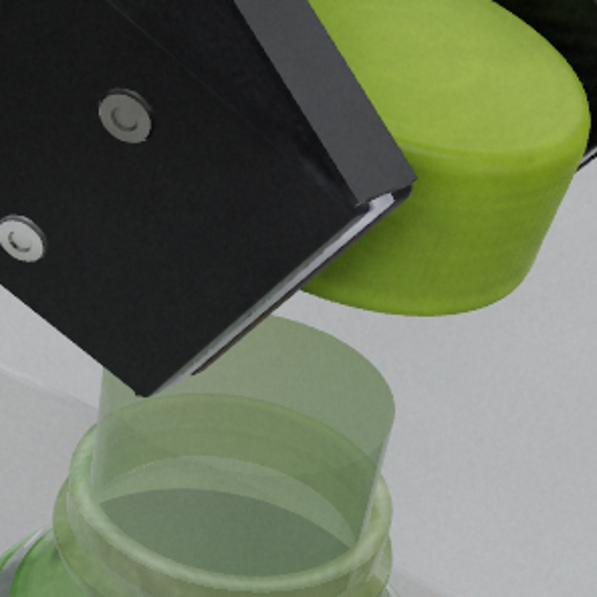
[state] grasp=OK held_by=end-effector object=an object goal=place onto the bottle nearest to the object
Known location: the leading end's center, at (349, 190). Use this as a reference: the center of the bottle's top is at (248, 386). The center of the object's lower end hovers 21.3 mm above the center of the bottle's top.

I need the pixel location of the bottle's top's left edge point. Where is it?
(102, 359)

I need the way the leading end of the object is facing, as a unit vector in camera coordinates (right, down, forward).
[-0.24, 0.66, 0.71]

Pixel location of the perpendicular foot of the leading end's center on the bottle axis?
(290, 159)

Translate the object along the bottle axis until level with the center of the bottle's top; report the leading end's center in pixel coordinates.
(301, 419)

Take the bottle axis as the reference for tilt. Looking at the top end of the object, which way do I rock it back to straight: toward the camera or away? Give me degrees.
Away from the camera, 5.3°

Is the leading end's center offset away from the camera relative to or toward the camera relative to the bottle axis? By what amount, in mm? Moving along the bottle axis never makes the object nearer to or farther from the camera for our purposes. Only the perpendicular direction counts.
3 mm toward

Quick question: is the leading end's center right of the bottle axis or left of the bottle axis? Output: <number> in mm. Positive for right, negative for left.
+5

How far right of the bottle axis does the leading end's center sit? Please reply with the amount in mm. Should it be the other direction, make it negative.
+5

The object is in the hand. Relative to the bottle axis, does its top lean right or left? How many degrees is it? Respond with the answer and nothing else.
8.1° right

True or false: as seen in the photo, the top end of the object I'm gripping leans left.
False

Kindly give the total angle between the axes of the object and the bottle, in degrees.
9.7
